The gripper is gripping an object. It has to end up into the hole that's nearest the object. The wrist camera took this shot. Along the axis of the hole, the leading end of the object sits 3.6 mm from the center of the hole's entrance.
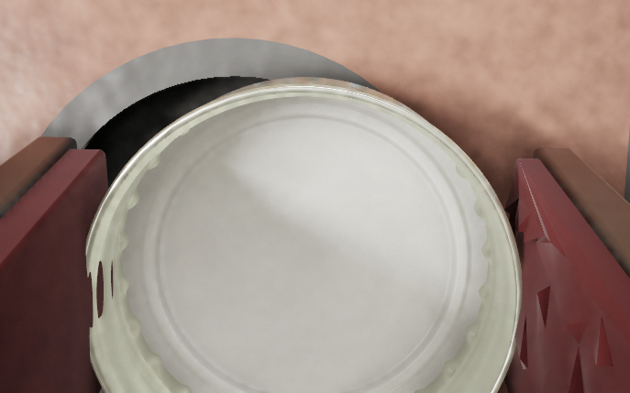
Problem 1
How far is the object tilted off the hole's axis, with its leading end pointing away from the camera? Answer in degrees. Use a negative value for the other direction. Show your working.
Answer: If it were straight, the object would be seen about 20° from end-on
It's seen about 18° from end-on
Its rear end leans 20 - 18 = 2° towards the camera, so its leading end points away from the camera
Answer: 2
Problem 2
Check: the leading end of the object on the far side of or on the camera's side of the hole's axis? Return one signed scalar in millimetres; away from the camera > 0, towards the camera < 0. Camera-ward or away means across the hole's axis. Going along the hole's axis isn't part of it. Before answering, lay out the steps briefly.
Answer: Leading end at [306, 259], hole at [237, 262]
Gap along the axis ≈ 3.6 mm
Pushed straight in, it lands at [303, 248]
Its miss has a component of 2.9 px towards the camera
Scale that way ≈ 8.8 px/mm
Offset = 2.9 / 8.8 = 0.3 mm
Answer: -0.3
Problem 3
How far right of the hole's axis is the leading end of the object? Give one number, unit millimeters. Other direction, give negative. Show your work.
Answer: Leading end at [306, 259], hole at [237, 262]
Gap along the axis ≈ 3.6 mm
Pushed straight in, it lands at [303, 248]
Its miss has a component of 67.4 px right
Scale that way ≈ 9.34 px/mm
Offset = 67.4 / 9.34 = 7.2 mm
Answer: 7.2
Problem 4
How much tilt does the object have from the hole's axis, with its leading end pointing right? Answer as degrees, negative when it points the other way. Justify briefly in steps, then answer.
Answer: Leading end at [306, 259]
10 mm back along its center line: [303, 292]
If it were straight, that would be at [316, 294]
The difference has a component of 12.3 px left
At about 10.92 px/mm, that's 12.3 / 10.92 = 1.1 mm
Its rear end leans asin(1.1 / 10) = 6° that way, so its leading end points right
Answer: 6
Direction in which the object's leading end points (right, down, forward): [-0.03, -0.20, 0.98]
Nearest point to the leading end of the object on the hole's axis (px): [237, 273]
